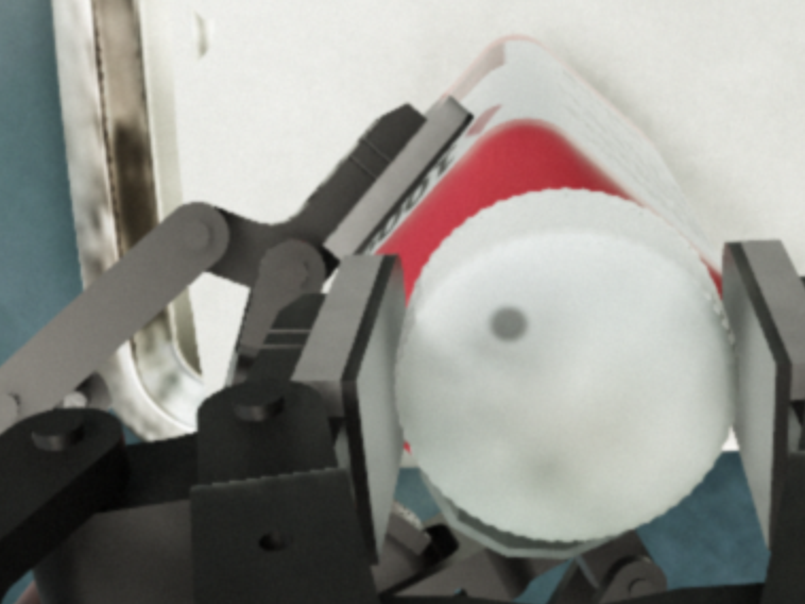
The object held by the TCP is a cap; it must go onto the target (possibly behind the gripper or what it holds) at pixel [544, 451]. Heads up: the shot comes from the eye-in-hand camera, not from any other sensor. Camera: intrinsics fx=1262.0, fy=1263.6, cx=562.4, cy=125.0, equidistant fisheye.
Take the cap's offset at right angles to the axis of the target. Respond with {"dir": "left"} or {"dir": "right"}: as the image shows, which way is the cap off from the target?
{"dir": "right"}
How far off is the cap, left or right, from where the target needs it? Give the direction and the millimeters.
3.9 mm right
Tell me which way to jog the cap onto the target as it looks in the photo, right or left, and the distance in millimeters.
Left, 3.9 millimeters
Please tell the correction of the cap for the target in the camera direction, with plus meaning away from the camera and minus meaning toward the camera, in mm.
+18.3 mm
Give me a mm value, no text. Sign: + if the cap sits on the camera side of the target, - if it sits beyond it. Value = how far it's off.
18.3
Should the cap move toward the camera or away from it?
away
